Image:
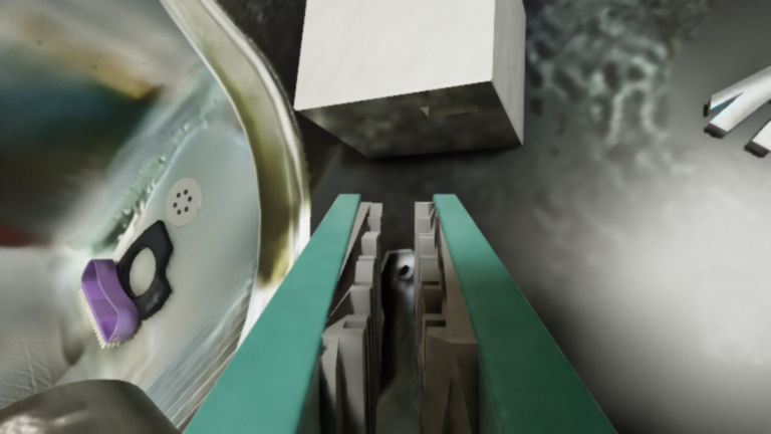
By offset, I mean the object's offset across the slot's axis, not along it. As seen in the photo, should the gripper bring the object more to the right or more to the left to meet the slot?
It should bring it more to the right.

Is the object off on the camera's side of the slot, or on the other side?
the camera's side

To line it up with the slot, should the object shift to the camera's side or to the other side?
the other side

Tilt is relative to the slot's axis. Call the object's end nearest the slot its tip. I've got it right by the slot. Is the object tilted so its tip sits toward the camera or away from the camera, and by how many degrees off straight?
Tip toward the camera, 14°

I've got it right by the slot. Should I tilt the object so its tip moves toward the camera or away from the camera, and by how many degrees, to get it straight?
Tip away from the camera, 14°
